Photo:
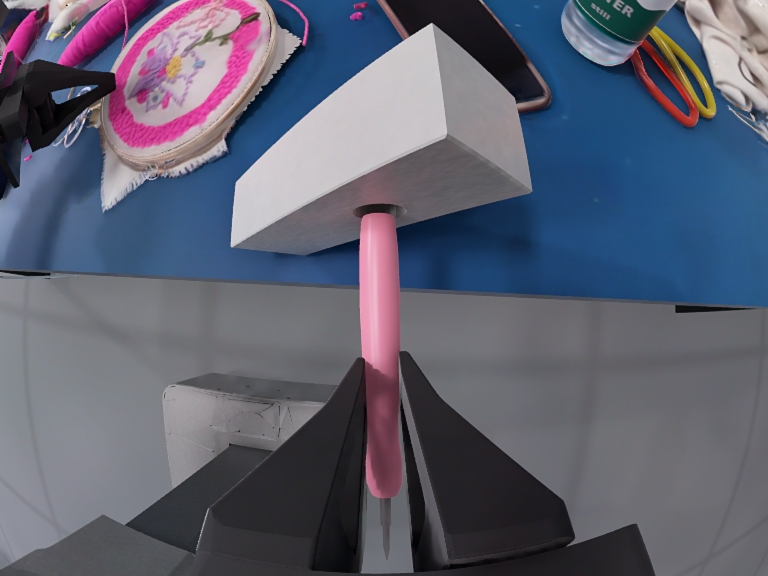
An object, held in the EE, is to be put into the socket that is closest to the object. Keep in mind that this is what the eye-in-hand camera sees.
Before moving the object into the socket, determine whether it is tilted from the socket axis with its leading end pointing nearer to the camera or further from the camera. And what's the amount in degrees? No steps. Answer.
1 deg nearer

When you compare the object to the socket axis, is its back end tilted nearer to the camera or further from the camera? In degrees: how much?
1 deg further

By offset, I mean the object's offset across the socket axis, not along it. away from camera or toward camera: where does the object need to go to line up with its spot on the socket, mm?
toward camera, 4 mm

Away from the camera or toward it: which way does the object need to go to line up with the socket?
toward

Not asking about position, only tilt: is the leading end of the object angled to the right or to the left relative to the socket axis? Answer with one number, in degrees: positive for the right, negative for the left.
0

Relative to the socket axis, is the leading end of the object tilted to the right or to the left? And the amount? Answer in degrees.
0 deg
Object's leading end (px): (378, 217)
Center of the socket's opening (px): (379, 212)
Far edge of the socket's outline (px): (379, 219)
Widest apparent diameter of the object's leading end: 34 px
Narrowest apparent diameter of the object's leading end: 9 px
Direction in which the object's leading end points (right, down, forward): [-0.02, -1.00, 0.07]
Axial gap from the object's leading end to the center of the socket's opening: 0 mm
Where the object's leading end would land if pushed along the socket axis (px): (378, 216)
